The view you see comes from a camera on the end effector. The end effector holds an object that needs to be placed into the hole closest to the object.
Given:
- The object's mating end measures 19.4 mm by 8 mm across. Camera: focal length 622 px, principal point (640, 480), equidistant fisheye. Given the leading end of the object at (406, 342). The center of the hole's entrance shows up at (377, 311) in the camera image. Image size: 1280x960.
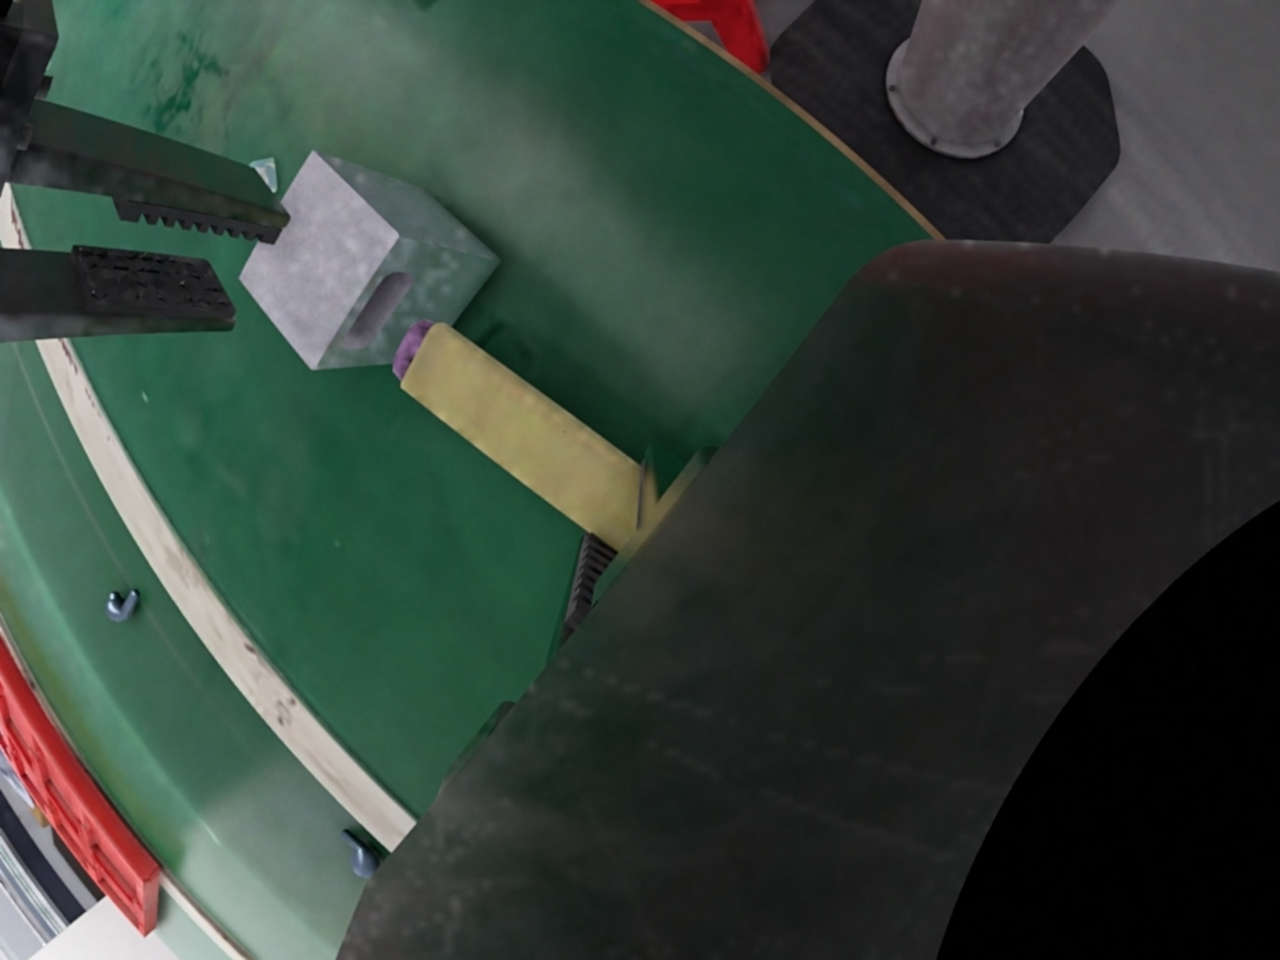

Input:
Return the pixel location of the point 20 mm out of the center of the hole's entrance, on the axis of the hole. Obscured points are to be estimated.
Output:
(425, 362)
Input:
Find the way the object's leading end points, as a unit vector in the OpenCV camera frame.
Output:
[-0.80, -0.59, 0.02]
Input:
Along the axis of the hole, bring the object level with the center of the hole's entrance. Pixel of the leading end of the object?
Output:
(379, 314)
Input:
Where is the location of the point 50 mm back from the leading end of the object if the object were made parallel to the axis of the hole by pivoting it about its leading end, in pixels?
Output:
(541, 483)
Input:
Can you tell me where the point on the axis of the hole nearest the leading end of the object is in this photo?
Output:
(404, 339)
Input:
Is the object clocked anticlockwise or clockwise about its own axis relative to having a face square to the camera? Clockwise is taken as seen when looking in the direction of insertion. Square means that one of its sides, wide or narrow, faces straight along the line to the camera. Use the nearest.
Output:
Anticlockwise
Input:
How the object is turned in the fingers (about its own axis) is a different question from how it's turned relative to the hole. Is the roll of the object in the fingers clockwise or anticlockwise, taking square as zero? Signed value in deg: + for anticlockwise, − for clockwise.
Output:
-1
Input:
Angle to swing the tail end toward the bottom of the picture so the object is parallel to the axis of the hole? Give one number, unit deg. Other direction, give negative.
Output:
+8
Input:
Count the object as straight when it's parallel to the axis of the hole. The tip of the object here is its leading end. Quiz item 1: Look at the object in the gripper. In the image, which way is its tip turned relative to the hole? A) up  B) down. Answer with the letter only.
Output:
B
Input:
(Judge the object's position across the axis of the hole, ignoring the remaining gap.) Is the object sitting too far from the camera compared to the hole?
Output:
Yes
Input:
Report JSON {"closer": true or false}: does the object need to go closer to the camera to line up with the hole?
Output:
{"closer": true}
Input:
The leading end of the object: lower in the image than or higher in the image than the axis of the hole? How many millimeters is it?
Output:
0 mm
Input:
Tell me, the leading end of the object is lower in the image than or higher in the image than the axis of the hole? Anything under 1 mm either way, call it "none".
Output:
none
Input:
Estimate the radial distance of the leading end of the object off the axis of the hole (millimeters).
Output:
2 mm
